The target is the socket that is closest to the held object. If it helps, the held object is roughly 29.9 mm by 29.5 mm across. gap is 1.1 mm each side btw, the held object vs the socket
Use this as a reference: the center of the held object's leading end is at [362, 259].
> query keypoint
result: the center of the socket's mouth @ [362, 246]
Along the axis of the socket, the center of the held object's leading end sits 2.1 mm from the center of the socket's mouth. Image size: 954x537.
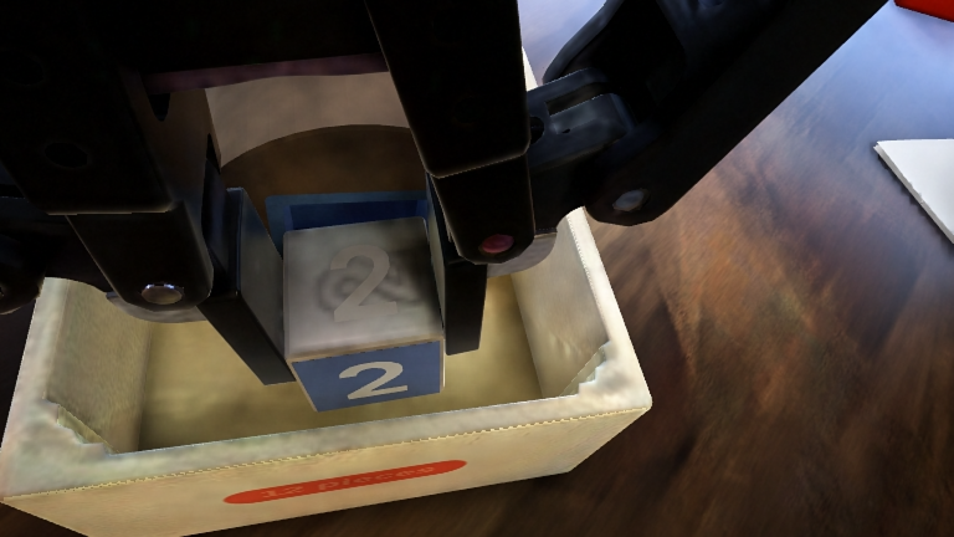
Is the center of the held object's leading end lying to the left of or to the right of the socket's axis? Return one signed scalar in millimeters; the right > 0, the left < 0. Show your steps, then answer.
Leading end at [362, 259], socket at [362, 246]
Gap along the axis ≈ 2.1 mm
Pushed straight in, it lands at [361, 251]
Its miss has a component of 1.3 px to the left
Scale that way ≈ 4.39 px/mm
Offset = 1.3 / 4.39 = 0.3 mm
Answer: -0.3
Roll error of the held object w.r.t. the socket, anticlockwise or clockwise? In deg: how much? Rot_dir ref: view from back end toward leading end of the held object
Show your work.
Across its leading end, its midline runs from [296, 267] to [425, 251]
Matched to the socket, that would run from [295, 262] to [425, 255]
So it's rolled about 7° anticlockwise
Answer: Anticlockwise, 7°
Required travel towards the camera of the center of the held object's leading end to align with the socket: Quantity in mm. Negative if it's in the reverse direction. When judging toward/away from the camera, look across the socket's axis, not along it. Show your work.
Leading end at [362, 259], socket at [362, 246]
Gap along the axis ≈ 2.1 mm
Pushed straight in, it lands at [361, 251]
Its miss has a component of 5.8 px further from the camera
Scale that way ≈ 2.45 px/mm
Offset = 5.8 / 2.45 = 2.4 mm
Answer: 2.4
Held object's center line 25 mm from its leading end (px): [371, 357]
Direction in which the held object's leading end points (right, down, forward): [-0.19, -0.83, 0.52]
